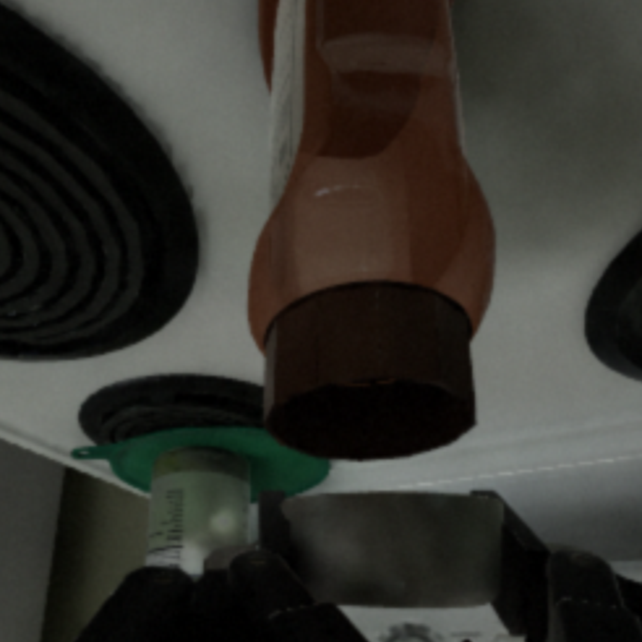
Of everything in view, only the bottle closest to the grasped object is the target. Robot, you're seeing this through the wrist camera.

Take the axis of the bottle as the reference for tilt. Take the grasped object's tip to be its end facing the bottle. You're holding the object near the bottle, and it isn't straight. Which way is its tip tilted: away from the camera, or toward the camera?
toward
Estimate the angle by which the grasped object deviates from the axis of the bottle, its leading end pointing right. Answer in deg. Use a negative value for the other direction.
1
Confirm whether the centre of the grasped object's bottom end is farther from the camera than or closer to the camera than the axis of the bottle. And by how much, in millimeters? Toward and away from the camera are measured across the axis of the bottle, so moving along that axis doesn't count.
farther, 21.7 mm
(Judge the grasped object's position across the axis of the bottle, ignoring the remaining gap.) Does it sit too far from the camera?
Yes.
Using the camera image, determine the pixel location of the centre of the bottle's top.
[368, 425]
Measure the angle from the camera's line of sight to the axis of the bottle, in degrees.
67 deg
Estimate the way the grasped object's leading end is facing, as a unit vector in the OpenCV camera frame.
[0.02, -0.99, 0.17]
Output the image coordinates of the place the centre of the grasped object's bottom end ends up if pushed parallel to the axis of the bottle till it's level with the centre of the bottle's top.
[386, 458]
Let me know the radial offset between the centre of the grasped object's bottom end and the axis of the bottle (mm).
22.1 mm
